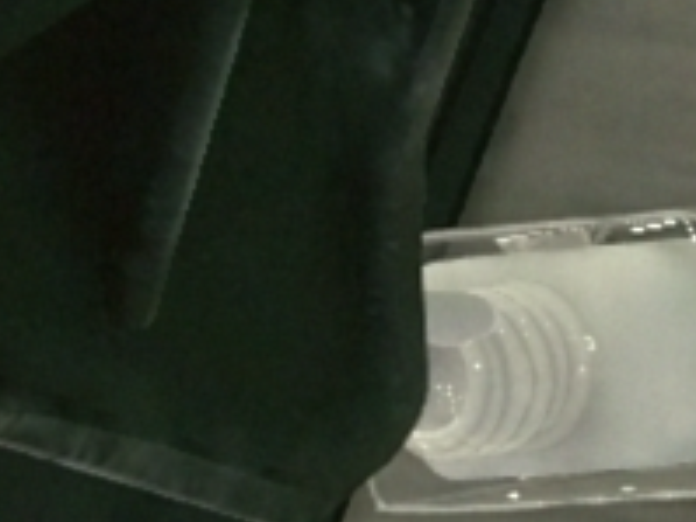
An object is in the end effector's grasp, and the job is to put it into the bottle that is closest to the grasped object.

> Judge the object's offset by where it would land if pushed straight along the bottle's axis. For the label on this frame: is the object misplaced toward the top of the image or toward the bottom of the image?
Top
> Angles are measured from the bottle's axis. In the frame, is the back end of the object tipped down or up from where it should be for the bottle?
up
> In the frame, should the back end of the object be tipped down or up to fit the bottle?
down
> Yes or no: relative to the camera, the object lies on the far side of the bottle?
No
